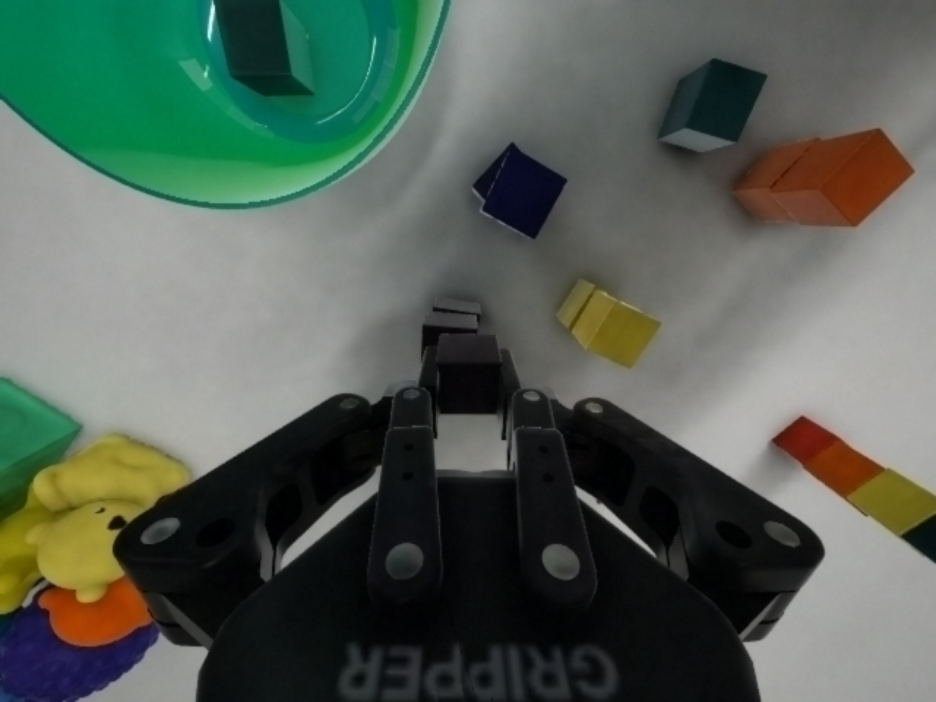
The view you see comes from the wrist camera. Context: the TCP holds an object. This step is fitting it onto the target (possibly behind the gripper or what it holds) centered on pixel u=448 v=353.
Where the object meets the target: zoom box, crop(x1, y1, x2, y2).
crop(400, 280, 550, 430)
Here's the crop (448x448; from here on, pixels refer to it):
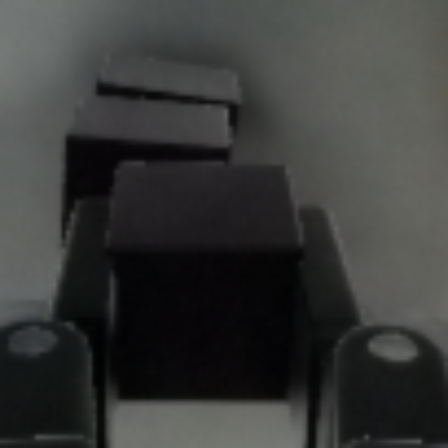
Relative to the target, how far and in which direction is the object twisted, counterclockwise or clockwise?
It's twisted 4° counterclockwise.
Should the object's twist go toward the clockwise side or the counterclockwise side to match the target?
clockwise
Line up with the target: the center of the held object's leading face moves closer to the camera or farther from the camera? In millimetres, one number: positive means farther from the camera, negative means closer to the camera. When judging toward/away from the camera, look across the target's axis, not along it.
0
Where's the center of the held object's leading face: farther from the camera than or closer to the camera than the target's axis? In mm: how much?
0 mm
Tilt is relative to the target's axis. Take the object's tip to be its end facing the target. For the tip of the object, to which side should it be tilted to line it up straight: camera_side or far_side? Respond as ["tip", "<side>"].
["tip", "far_side"]
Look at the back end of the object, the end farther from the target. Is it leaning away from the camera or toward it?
Away
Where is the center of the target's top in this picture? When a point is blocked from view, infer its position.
(142, 219)
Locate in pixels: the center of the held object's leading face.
(201, 234)
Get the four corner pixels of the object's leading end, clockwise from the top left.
(116, 160), (288, 161), (279, 303), (120, 302)
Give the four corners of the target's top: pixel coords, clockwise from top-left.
(63, 134), (232, 148), (217, 298), (57, 286)
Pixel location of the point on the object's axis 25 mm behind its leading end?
(204, 327)
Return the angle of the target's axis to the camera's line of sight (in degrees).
22°
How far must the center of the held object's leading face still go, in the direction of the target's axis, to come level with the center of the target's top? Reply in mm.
3 mm
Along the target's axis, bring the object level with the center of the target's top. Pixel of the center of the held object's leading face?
(201, 226)
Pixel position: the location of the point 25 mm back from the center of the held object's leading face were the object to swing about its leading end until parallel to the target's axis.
(200, 307)
